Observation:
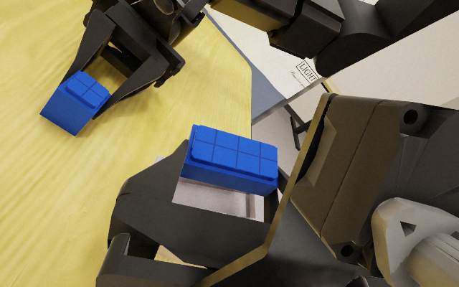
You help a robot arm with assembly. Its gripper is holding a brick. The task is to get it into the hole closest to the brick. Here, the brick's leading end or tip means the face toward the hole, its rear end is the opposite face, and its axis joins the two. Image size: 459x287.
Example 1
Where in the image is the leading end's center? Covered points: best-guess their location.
(226, 167)
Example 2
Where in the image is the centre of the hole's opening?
(215, 193)
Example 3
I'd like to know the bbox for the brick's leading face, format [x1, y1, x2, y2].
[178, 139, 266, 197]
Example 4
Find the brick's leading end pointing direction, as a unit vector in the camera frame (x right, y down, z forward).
[-0.32, 0.53, 0.78]
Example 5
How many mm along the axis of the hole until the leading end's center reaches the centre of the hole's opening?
37.6 mm
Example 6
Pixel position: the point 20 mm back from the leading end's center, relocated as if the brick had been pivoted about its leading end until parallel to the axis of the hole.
(233, 147)
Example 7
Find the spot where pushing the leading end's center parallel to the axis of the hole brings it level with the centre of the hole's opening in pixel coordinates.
(216, 199)
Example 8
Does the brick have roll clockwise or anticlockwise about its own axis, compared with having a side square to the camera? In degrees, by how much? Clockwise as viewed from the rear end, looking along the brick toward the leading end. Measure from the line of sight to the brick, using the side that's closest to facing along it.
anticlockwise, 23°
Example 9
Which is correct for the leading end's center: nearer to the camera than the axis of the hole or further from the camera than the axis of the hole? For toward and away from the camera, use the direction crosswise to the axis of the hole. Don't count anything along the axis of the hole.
nearer
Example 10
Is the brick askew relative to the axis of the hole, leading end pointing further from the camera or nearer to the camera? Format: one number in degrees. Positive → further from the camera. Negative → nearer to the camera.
15
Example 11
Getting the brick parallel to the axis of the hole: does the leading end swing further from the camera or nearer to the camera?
nearer
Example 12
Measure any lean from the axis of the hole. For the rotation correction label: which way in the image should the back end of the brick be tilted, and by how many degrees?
Left, 9°
